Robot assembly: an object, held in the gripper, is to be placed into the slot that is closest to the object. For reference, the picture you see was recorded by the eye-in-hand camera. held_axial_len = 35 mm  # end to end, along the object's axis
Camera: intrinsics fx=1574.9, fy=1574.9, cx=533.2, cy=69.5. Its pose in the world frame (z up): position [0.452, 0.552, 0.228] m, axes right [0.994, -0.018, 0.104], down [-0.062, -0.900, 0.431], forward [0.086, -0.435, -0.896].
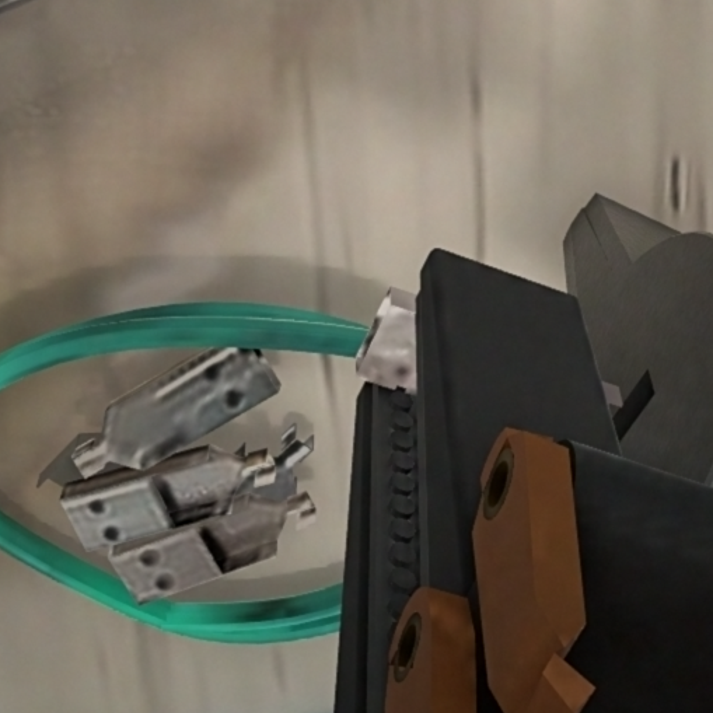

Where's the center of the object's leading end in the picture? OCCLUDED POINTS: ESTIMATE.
[613, 407]
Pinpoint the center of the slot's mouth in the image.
[625, 416]
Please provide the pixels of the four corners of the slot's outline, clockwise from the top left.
[648, 368], [655, 393], [603, 464], [597, 438]
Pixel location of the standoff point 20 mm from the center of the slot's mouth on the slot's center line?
[499, 363]
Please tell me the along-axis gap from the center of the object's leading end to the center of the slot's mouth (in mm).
2 mm
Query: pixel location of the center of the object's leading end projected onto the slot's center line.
[611, 410]
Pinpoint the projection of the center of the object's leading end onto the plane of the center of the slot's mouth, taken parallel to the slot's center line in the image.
[627, 413]
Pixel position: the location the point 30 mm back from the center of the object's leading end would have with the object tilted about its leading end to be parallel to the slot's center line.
[419, 325]
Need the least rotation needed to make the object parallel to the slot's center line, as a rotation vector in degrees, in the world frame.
[0, 1, -6]
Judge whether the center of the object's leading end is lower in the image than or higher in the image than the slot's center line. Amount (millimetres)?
0 mm
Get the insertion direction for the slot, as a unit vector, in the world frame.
[0.85, -0.52, 0.00]
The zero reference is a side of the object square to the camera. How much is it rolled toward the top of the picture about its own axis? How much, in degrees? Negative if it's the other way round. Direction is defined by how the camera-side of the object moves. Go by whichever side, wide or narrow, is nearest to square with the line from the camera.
-32.6
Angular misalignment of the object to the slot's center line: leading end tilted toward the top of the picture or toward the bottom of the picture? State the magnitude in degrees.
Up, 4.8 deg
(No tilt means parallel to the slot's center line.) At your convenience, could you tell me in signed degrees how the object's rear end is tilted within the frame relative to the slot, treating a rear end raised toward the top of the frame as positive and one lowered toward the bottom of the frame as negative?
-4.8°
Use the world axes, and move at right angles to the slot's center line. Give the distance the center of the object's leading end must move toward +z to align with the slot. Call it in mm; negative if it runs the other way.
0
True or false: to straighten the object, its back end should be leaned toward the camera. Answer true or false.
true
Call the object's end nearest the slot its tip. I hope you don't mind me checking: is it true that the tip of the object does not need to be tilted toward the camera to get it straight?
Yes
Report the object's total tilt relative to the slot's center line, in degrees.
6.1 deg
